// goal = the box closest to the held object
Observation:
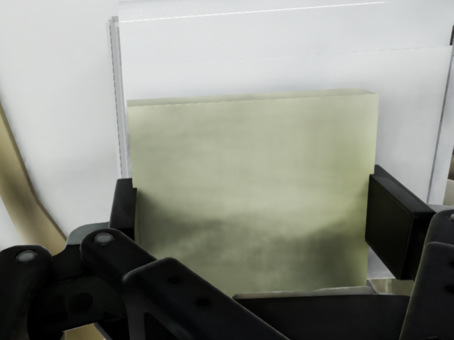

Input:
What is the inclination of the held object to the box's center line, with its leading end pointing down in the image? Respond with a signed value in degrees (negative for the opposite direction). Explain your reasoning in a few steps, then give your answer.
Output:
Leading end at (242, 205)
10 mm back along its center line: (247, 212)
If it were straight, that would be at (247, 215)
The difference has a component of 2.9 px up in the image
At about 2.81 px/mm, that's 2.9 / 2.81 = 1.0 mm
Its back end leans asin(1.0 / 10) = 6° that way, so its leading end points down in the image
Answer: 6
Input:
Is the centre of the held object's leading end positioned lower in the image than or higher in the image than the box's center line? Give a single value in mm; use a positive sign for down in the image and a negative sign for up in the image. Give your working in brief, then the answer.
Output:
Leading end at (242, 205), box at (280, 158)
Gap along the axis ≈ 14.4 mm
Pushed straight on, it lands at (236, 192)
Its miss has a component of 34.2 px down in the image
Scale that way ≈ 2.57 px/mm
Offset = 34.2 / 2.57 = 13.3 mm
Answer: 13.3
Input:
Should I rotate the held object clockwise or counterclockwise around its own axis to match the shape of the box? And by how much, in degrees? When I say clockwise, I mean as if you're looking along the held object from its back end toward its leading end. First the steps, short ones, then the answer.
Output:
Across its leading end, its midline runs from (134, 211) to (351, 199)
Matched to the box, that would run from (134, 211) to (351, 199)
So it's rolled about 0°
Answer: 0 deg
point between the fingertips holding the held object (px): (241, 186)
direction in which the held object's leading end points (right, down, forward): [0.00, -0.27, 0.96]
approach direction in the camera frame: [0.01, -0.36, 0.93]
